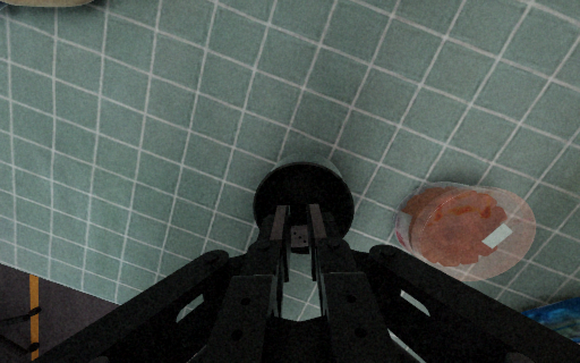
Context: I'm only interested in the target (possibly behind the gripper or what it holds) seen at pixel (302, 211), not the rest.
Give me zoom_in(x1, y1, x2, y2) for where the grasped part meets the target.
zoom_in(220, 110, 400, 290)
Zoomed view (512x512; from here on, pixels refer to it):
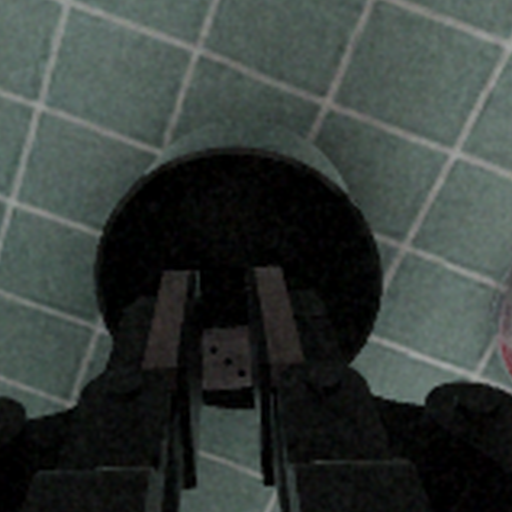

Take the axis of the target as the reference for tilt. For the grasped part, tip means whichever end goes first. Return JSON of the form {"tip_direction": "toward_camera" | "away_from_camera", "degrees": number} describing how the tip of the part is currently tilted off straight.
{"tip_direction": "away_from_camera", "degrees": 23.6}

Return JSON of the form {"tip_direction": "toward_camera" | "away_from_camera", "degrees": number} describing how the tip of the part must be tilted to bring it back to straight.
{"tip_direction": "toward_camera", "degrees": 23.6}
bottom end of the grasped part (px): (227, 353)
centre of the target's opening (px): (235, 286)
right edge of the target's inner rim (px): (374, 303)
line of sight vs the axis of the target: 25.7°
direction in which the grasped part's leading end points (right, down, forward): [0.04, 0.09, 0.99]
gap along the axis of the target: 34 mm
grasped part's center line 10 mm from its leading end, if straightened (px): (224, 379)
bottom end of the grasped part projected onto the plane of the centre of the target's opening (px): (234, 286)
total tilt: 23.7°
